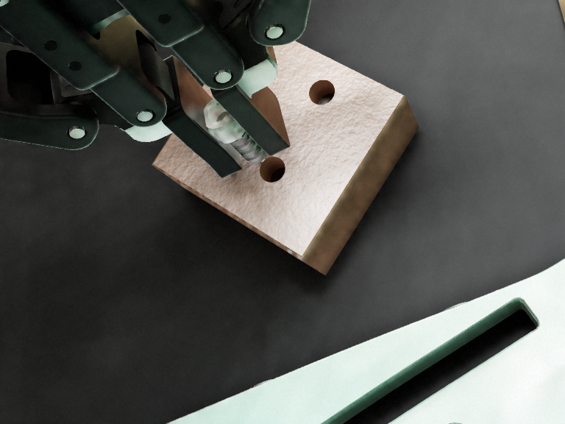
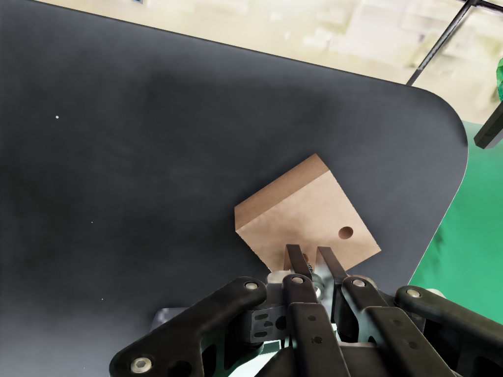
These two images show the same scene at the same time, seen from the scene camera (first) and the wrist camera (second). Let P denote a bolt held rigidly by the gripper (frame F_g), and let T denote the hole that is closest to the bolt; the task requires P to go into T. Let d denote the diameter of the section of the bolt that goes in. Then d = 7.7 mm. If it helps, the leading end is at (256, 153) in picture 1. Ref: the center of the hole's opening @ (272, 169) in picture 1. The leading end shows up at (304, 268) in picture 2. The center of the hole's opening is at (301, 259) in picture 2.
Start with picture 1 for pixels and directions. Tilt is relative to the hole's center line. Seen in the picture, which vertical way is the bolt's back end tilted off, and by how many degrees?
Up, 11°

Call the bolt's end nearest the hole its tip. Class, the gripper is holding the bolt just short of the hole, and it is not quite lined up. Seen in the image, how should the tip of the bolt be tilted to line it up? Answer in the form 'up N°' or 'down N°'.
up 11°

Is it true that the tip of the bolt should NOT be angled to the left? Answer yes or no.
no

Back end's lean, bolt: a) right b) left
b

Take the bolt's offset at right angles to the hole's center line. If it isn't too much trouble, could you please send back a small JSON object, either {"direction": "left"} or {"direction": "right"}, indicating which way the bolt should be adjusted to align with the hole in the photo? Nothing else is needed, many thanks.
{"direction": "right"}

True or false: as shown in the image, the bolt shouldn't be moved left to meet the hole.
True

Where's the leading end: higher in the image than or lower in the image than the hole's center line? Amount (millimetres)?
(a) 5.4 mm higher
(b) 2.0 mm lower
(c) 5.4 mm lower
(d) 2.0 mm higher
d
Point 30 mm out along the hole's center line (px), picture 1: (240, 138)
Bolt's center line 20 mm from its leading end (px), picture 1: (225, 120)
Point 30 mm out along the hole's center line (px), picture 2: (314, 297)
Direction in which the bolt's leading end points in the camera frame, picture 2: [0.00, -0.20, 0.98]
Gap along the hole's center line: 11.1 mm
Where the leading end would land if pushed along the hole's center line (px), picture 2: (300, 256)
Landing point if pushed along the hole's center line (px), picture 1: (267, 164)

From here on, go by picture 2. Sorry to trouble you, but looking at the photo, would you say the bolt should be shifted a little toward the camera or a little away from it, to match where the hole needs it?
away

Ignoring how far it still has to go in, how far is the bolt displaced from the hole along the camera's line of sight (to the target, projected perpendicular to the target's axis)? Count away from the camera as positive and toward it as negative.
-2.6 mm
